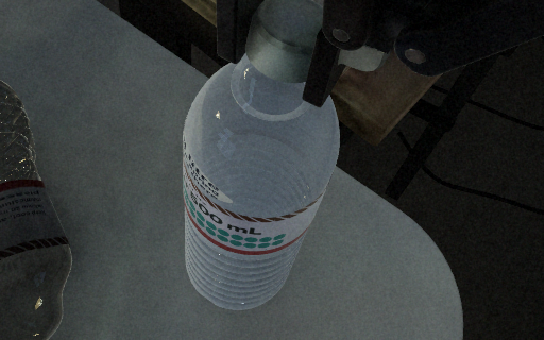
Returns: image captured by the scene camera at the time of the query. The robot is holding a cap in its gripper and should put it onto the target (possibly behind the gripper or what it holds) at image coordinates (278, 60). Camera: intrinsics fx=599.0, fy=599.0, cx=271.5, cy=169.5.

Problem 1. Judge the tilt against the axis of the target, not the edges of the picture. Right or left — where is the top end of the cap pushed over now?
It is pushed over to the right.
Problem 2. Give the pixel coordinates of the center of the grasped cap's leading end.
[285, 52]
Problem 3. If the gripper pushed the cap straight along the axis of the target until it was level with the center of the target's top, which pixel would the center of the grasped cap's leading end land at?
[284, 58]
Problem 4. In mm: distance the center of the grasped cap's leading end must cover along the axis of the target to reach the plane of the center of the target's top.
3.1 mm
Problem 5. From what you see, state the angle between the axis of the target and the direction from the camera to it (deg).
40°
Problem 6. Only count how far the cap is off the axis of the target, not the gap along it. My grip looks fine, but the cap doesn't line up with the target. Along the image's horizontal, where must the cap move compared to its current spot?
To the left of it.
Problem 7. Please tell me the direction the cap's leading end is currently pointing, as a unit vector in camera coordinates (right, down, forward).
[-0.22, 0.57, 0.79]
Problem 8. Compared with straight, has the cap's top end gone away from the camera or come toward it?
Away
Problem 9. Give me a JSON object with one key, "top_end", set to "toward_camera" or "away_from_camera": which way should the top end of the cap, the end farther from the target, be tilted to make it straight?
{"top_end": "toward_camera"}
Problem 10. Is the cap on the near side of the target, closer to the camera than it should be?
No
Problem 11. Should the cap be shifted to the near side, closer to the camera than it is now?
Yes
